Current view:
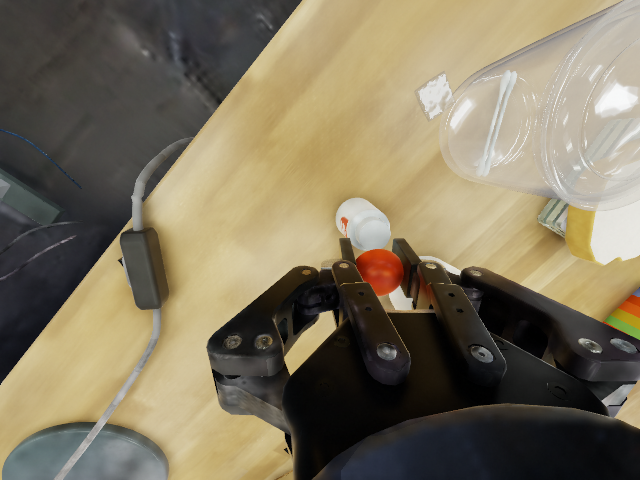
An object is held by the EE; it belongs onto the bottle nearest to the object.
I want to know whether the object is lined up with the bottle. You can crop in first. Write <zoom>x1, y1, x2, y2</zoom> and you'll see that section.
<zoom>290, 190, 420, 320</zoom>
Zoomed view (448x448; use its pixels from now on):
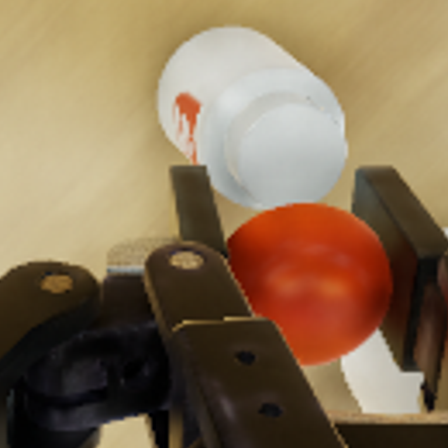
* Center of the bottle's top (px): (293, 159)
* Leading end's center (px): (297, 275)
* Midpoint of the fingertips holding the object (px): (277, 210)
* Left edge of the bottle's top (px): (237, 161)
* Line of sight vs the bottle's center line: 27°
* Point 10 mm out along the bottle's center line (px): (311, 176)
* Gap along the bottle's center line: 22.4 mm
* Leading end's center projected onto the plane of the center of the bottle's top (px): (259, 225)

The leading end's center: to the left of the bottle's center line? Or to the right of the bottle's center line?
Left

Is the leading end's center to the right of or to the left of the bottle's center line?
Left

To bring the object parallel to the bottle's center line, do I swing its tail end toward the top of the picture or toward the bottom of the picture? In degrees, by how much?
Up, 8°

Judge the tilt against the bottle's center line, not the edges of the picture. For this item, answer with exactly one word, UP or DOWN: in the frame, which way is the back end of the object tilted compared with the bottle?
DOWN

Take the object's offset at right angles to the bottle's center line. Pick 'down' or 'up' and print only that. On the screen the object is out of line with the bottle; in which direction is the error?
down

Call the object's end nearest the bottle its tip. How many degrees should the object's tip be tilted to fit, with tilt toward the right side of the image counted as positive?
-8°

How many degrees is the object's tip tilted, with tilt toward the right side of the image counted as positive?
8°
